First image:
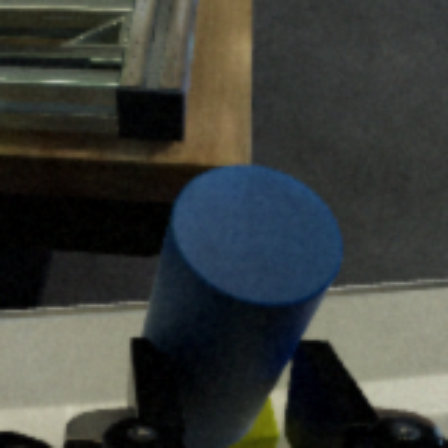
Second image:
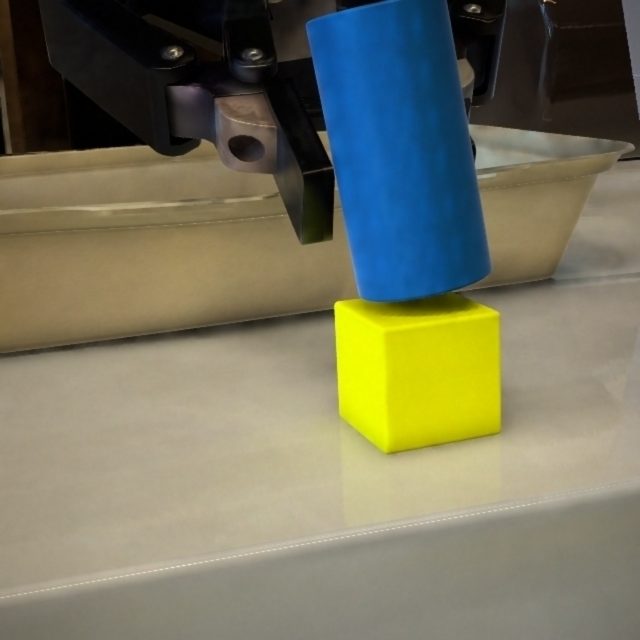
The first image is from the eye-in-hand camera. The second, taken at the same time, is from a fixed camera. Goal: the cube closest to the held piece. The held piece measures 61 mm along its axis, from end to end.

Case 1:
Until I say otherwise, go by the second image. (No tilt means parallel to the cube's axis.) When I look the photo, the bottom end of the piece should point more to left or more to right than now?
left
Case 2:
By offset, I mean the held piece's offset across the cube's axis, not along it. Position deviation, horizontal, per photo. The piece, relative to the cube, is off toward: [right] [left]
Right
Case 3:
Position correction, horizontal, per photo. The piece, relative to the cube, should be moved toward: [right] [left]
Left
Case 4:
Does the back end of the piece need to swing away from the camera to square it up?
No
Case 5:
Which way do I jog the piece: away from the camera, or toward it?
toward
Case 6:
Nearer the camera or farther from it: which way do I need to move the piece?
Nearer the camera.
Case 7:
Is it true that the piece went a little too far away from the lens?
Yes
